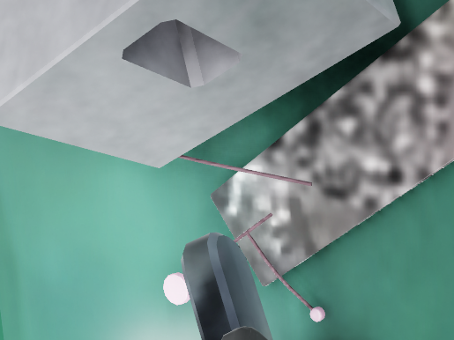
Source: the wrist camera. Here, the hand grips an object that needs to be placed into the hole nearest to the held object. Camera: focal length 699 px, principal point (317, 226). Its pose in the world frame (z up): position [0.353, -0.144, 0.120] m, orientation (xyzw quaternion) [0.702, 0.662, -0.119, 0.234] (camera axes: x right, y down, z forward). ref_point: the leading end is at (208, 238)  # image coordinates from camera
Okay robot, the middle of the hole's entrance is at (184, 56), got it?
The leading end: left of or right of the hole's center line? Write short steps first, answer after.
Leading end at (208, 238), hole at (184, 56)
Gap along the axis ≈ 27.2 mm
Pushed straight in, it lands at (167, 59)
Its miss has a component of 17.5 px left
Scale that way ≈ 7.2 px/mm
Offset = 17.5 / 7.2 = 2.4 mm
Answer: left

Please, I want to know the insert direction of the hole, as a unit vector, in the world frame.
[-0.89, -0.36, -0.30]

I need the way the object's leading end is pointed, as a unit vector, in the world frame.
[-0.87, -0.42, -0.27]

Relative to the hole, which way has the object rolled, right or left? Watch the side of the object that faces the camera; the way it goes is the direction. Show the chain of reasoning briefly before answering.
Across its leading end, its midline runs from (191, 246) to (225, 230)
Matched to the hole, that would run from (194, 246) to (222, 229)
So it's rolled about 14° right
Answer: right

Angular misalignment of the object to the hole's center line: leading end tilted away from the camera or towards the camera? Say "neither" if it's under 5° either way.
neither

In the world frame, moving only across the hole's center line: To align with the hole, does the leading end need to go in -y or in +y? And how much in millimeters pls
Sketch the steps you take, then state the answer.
Move right ≈ 2.4 mm, along [-0.11, 0.78, -0.62]
Move away from the camera ≈ 0.0 mm, along [0.45, -0.52, -0.73]
y: 2.4 × 0.78 + 0.0 × -0.52 = 1.9 mm
Answer: 1.9 mm +y

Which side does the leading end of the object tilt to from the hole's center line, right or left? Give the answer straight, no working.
left

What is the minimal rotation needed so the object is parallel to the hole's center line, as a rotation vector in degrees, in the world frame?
[2, -1, -3]

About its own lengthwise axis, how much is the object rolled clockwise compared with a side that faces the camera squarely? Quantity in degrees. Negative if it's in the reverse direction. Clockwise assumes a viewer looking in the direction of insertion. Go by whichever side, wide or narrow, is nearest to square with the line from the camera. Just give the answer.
-23
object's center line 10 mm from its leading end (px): (230, 311)
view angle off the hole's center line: 57°
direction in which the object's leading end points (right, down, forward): [-0.32, -0.89, 0.31]
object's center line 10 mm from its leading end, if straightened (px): (224, 312)
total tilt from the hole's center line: 4°
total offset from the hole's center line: 2.4 mm
